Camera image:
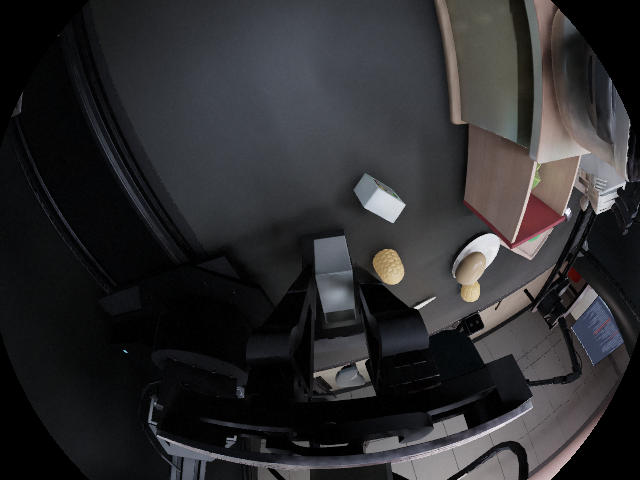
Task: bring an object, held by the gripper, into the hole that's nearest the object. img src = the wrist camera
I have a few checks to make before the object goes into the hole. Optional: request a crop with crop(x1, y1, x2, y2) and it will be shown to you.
crop(280, 230, 420, 370)
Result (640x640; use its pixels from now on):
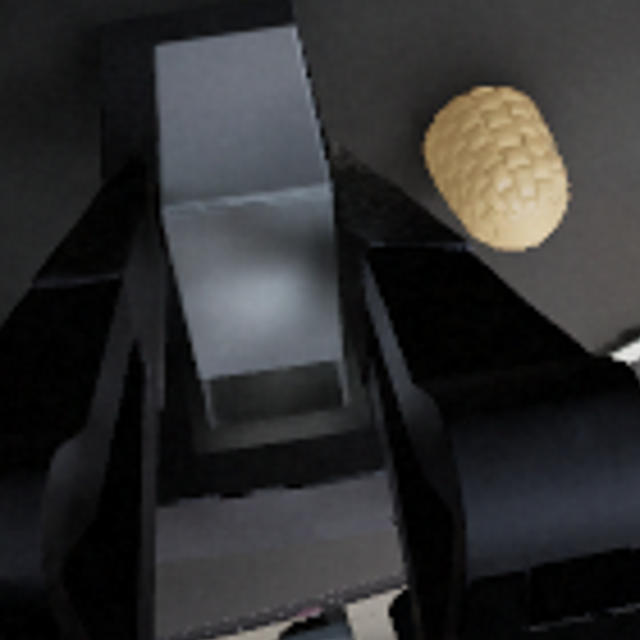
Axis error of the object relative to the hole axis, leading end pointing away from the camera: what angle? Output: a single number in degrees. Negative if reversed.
-2
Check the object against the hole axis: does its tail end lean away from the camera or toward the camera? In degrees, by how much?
away, 2 deg
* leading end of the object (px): (260, 283)
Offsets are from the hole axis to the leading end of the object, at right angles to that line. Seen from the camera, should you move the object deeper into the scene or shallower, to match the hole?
Deeper
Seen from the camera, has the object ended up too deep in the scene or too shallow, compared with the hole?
Too shallow
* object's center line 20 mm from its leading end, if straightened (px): (248, 196)
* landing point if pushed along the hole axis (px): (266, 333)
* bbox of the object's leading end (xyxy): [188, 195, 343, 383]
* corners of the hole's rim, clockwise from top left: (189, 254), (317, 234), (354, 406), (207, 428)
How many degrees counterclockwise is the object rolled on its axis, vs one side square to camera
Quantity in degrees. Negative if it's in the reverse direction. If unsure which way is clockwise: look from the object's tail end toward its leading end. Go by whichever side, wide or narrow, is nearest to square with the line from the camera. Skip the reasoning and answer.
-1
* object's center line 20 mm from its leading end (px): (246, 193)
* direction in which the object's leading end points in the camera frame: [0.14, 0.79, 0.59]
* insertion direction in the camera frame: [0.14, 0.78, 0.62]
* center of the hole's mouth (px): (266, 326)
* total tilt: 2 deg
